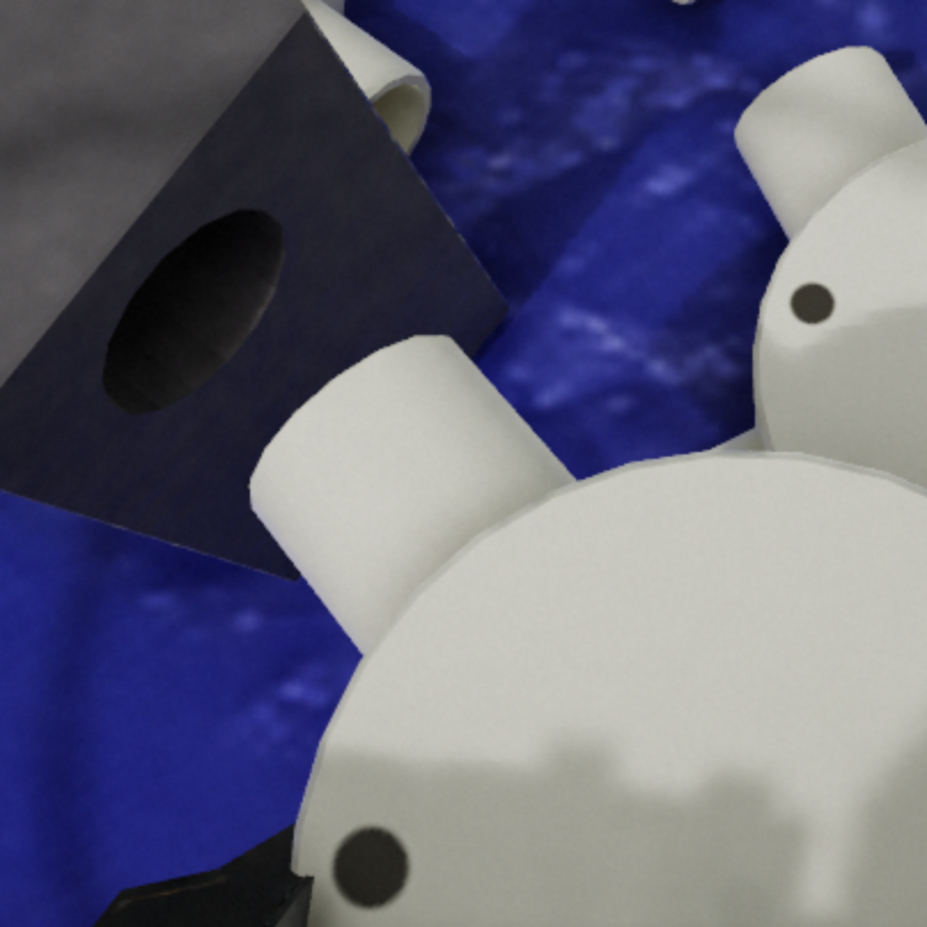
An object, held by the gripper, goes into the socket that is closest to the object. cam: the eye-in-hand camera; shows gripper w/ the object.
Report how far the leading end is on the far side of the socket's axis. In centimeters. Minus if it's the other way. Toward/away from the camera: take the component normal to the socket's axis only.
-0.7
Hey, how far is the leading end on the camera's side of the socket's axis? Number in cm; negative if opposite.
0.7
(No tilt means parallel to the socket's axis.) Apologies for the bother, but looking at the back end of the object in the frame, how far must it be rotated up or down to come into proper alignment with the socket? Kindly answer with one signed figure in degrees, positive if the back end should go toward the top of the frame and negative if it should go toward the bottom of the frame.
+12°
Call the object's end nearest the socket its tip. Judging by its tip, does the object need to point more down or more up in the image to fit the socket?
down
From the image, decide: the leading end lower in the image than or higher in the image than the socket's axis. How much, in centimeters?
higher, 0.1 cm
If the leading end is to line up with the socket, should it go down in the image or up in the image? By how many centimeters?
down, 0.1 cm
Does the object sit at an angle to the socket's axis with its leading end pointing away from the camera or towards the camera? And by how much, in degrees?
away, 1°
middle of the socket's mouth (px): (198, 313)
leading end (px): (354, 423)
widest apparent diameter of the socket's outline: 248 px
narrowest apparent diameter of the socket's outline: 116 px
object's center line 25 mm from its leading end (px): (520, 625)
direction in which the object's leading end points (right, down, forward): [-0.63, -0.72, 0.31]
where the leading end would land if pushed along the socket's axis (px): (179, 285)
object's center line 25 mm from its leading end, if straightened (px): (559, 585)
